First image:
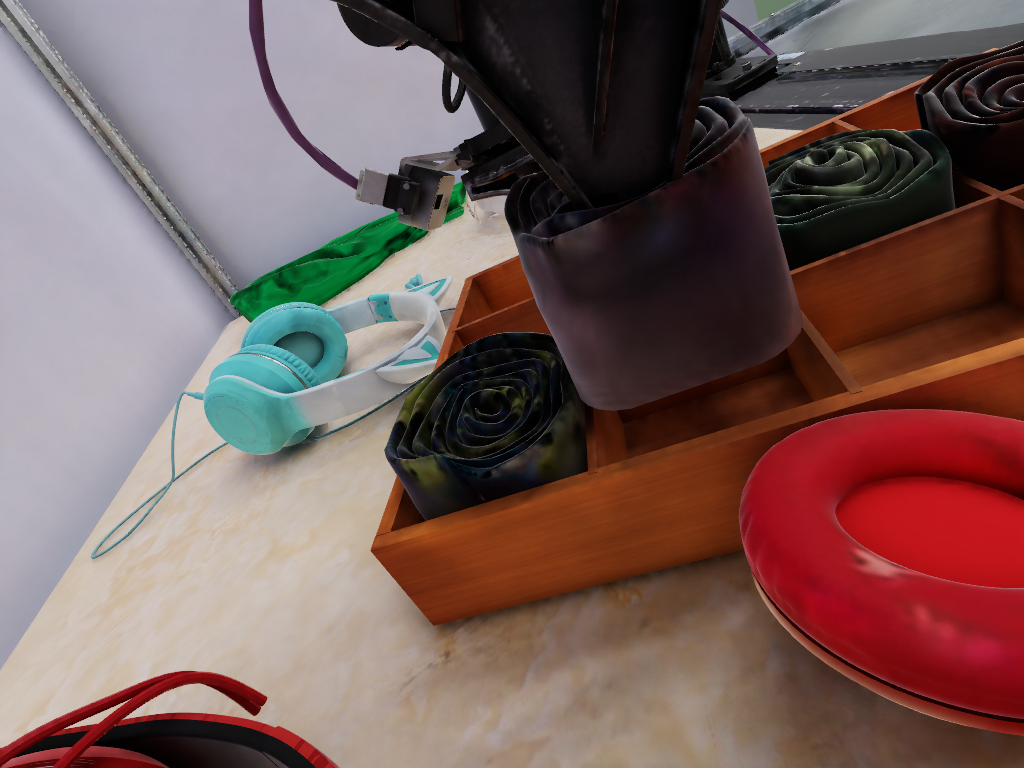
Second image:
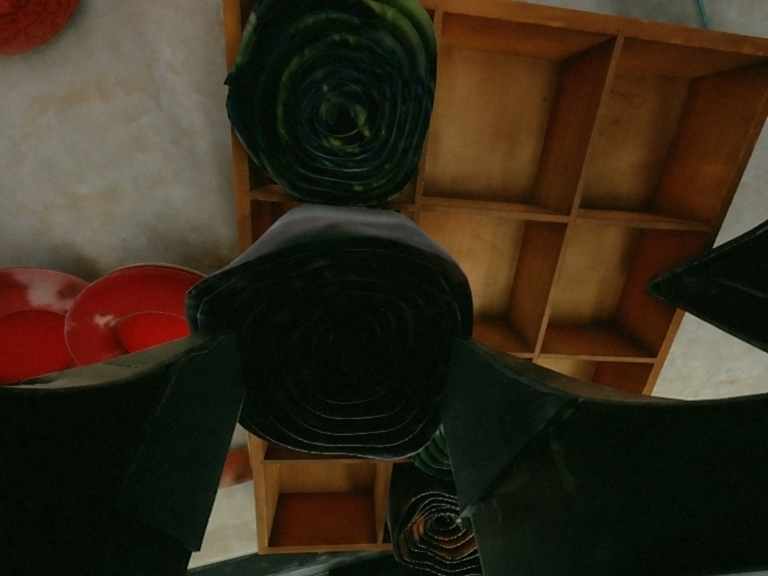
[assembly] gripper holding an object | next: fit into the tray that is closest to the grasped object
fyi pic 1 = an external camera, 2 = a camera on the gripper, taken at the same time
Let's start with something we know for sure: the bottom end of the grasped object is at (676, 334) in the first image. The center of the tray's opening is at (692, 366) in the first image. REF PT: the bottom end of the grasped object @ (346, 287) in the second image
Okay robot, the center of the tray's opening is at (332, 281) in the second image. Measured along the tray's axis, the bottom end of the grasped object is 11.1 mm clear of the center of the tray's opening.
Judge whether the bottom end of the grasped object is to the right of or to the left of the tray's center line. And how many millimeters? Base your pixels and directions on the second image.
right, 8 mm
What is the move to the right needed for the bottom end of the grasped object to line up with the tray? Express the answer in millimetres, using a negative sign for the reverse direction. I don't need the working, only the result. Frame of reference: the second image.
-8
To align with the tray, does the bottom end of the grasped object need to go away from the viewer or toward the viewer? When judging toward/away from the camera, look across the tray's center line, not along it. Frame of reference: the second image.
away
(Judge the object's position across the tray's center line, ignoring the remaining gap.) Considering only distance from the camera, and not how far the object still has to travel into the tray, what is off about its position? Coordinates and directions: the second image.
It is too close to the camera
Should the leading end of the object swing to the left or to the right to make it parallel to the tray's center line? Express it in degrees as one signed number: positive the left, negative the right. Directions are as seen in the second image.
0
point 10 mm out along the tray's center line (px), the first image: (684, 345)
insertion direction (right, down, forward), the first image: [0.43, 0.77, 0.46]
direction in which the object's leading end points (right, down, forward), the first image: [0.45, 0.77, 0.45]
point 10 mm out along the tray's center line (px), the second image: (331, 288)
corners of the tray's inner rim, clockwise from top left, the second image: (249, 198), (415, 210), (399, 349), (256, 345)
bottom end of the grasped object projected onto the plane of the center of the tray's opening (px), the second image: (347, 280)
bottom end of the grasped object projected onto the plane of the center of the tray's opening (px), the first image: (685, 357)
